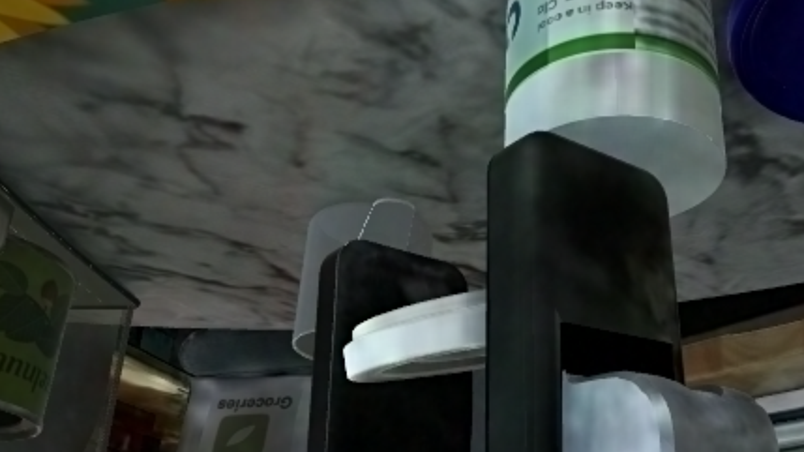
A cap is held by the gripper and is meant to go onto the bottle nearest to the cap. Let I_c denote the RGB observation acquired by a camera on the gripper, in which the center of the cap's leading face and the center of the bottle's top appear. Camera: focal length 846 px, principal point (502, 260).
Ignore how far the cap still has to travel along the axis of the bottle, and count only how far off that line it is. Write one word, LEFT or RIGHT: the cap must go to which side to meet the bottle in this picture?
RIGHT

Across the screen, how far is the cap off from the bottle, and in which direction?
17.2 mm to the left

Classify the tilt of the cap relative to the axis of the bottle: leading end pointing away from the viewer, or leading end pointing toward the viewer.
toward

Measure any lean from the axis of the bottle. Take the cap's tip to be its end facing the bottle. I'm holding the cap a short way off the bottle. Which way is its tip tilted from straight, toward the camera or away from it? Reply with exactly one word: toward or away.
toward

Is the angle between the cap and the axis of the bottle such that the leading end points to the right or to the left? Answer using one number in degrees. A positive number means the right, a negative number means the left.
-11

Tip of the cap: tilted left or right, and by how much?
Left by 11°

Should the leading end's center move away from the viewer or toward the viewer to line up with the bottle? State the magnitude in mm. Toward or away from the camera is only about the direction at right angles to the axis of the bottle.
1.0 mm away

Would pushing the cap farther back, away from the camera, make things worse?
No
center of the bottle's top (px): (614, 178)
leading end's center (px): (479, 310)
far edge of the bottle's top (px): (607, 228)
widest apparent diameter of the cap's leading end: 259 px
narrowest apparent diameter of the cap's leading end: 37 px
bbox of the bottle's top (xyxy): [504, 116, 726, 227]
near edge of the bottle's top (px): (622, 115)
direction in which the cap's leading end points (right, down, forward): [-0.18, -0.96, 0.19]
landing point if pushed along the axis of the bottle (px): (483, 176)
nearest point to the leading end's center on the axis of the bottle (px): (619, 313)
